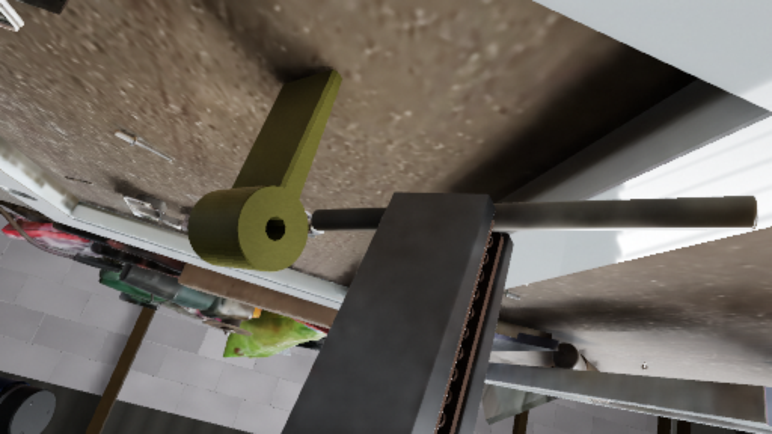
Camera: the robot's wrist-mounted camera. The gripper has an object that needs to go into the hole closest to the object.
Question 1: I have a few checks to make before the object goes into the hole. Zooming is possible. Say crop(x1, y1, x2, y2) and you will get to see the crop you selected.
crop(220, 150, 410, 340)
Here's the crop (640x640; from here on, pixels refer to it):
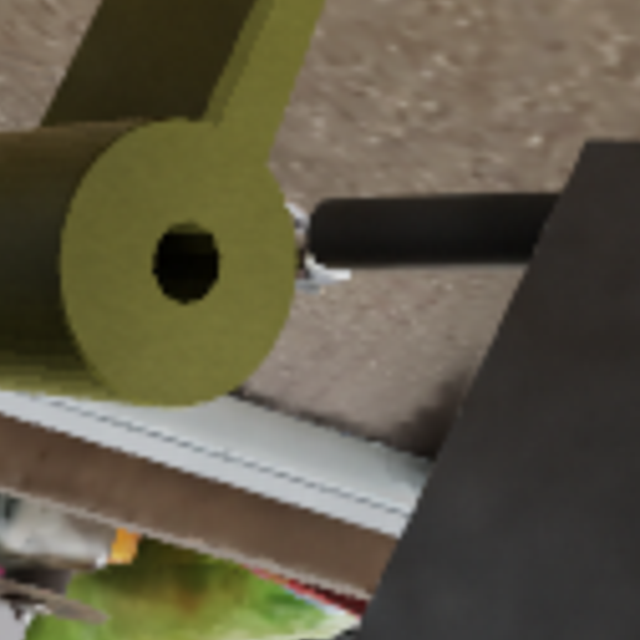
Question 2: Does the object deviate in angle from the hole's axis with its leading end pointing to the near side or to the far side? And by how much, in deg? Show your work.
If it were straight, the object would be seen about 42° from end-on
It's seen about 50° from end-on
Its tail end leans 50 - 42 = 8° to the far side, so its leading end points to the near side
Answer: 8° to the near side
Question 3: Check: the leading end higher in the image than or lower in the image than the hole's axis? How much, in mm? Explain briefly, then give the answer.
Leading end at (327, 234), hole at (187, 262)
Gap along the axis ≈ 21.0 mm
Pushed straight in, it lands at (162, 235)
Its miss has a component of 27.6 px toward the top of the picture
Scale that way ≈ 11.47 px/mm
Offset = 27.6 / 11.47 = 2.4 mm
Answer: 2.4 mm higher
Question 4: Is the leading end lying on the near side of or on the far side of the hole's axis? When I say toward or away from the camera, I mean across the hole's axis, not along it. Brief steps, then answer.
Leading end at (327, 234), hole at (187, 262)
Gap along the axis ≈ 21.0 mm
Pushed straight in, it lands at (162, 235)
Its miss has a component of 25.2 px to the near side
Scale that way ≈ 9.5 px/mm
Offset = 25.2 / 9.5 = 2.7 mm
Answer: near side
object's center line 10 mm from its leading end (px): (431, 232)
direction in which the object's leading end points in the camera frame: [-0.85, 0.02, 0.52]
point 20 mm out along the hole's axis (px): (343, 264)
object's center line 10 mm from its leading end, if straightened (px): (419, 233)
